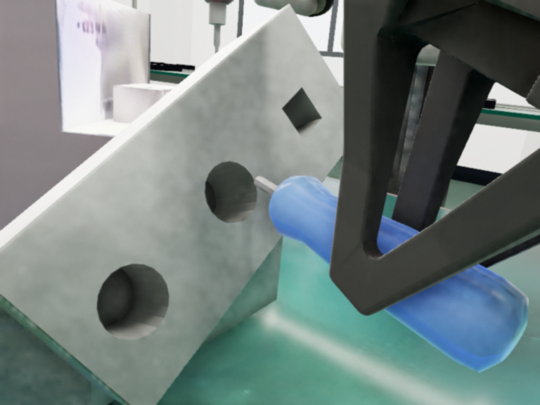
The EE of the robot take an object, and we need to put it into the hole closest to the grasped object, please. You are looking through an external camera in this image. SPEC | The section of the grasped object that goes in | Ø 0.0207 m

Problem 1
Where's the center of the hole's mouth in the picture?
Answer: [232, 192]
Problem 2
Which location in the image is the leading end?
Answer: [258, 181]
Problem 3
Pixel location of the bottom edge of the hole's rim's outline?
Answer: [238, 223]
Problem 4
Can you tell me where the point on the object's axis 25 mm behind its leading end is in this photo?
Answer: [308, 212]
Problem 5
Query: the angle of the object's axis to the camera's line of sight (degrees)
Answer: 46
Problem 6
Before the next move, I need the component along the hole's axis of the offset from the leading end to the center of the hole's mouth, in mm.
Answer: 6.4
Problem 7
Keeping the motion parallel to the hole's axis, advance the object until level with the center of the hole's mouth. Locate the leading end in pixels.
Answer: [247, 183]
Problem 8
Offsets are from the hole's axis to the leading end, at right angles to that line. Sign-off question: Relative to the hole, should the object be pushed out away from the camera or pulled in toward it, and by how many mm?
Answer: In toward the camera, 7.2 mm
